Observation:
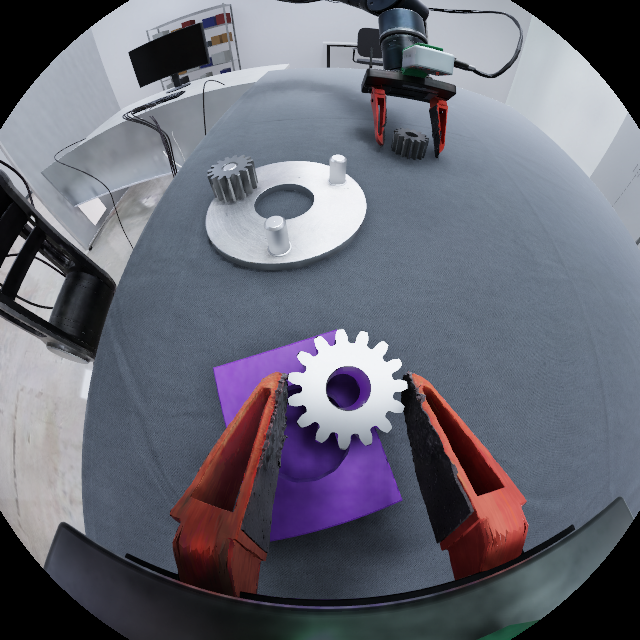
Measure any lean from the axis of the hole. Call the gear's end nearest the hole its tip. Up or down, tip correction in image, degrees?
Down 8°

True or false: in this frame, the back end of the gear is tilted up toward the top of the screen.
False

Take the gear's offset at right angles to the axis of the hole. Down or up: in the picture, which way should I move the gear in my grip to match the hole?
down

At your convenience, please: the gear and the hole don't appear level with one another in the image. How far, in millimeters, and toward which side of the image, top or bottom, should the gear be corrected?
Toward the bottom, 19 mm

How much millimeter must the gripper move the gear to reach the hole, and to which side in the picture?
19 mm to the left
